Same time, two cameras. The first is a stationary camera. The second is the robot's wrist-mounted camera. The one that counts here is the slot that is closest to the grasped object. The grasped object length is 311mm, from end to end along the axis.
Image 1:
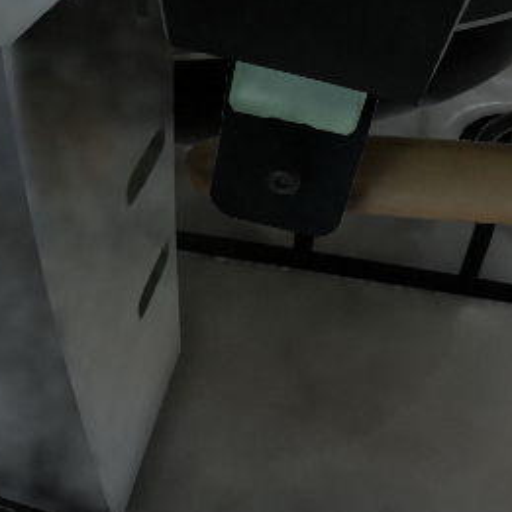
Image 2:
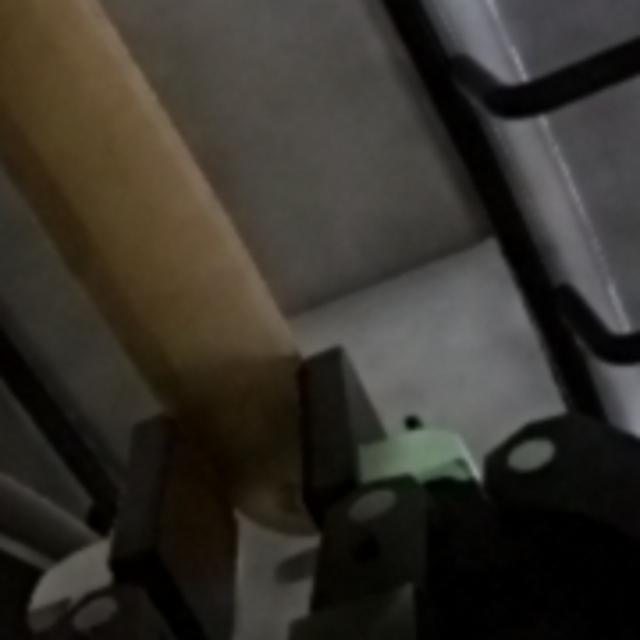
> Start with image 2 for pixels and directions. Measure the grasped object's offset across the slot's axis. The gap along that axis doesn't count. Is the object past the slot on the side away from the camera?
No

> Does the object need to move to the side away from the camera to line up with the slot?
Yes

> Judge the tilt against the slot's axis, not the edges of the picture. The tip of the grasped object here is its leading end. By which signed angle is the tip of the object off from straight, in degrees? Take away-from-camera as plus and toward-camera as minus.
+10°
